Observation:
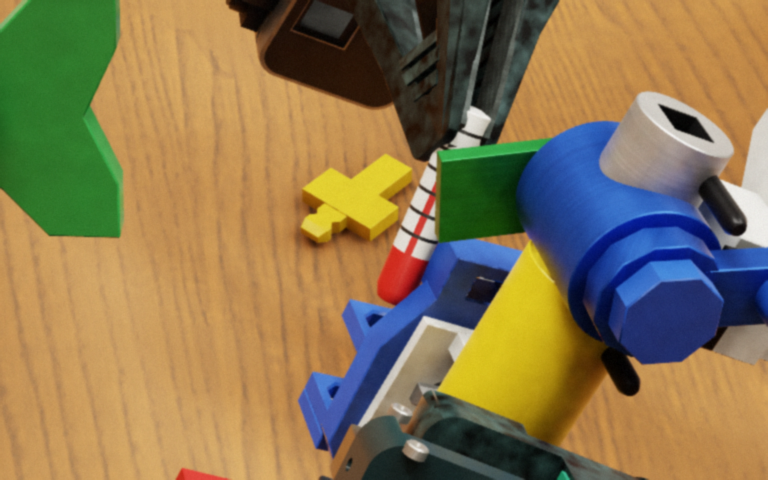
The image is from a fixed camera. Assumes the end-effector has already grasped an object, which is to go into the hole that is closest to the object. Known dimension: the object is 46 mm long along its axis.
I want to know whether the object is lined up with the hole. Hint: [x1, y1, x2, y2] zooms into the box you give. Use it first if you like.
[300, 190, 530, 420]
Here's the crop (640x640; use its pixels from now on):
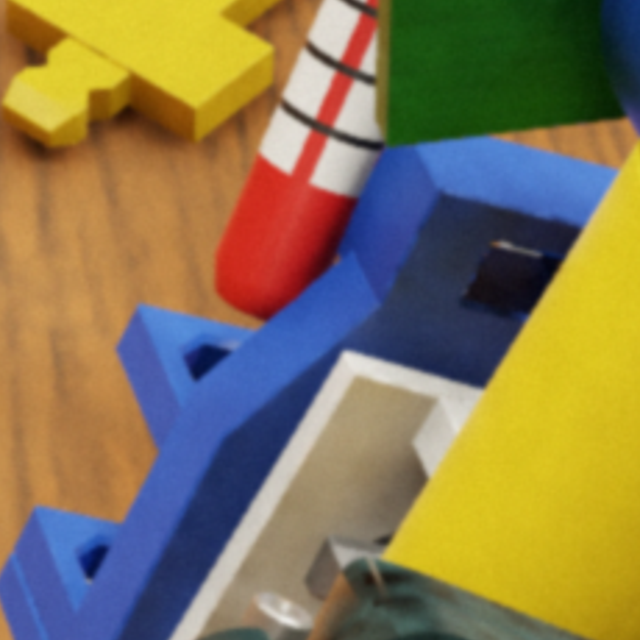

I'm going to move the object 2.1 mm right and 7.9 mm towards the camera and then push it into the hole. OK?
No. That move goes the wrong way. Tilt the object's rear end 5 degrees right and 13 degrees towards the camera, pivoting on its leading end. Shift the object 2.1 mm right and 7.9 mm away from the camera. Then slide it straight in.

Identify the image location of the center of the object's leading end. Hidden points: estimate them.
(252, 307)

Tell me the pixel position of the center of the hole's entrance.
(243, 377)

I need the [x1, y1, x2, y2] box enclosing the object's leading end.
[207, 285, 298, 329]

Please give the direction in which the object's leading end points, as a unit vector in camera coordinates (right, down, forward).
[-0.39, 0.90, 0.21]

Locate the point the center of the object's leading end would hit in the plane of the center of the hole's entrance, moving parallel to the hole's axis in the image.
(199, 404)
